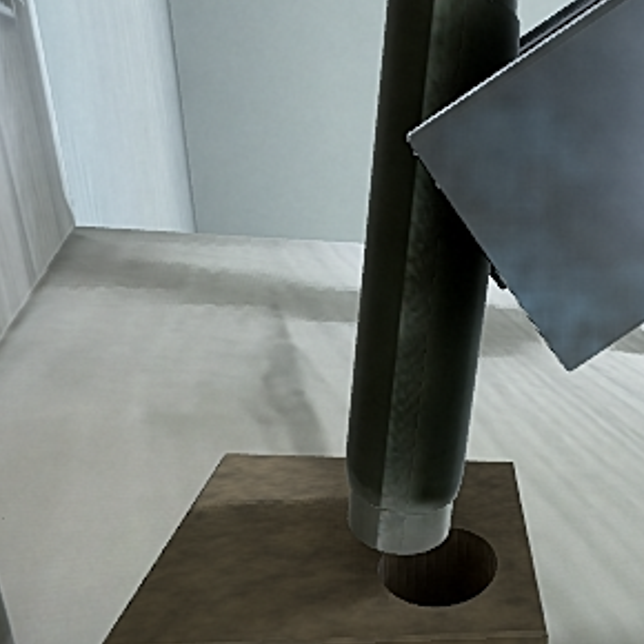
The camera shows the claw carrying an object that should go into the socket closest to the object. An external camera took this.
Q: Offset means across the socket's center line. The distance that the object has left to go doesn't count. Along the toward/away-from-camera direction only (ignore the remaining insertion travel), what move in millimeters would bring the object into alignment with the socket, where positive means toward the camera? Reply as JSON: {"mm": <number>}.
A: {"mm": 2.5}
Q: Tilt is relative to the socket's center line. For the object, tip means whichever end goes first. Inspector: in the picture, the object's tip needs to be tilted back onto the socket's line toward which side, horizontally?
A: Right
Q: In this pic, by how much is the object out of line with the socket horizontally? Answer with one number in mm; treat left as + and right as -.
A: +4.5 mm
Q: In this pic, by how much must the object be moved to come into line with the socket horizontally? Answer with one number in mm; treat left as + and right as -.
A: -4.5 mm
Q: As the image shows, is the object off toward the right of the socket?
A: No
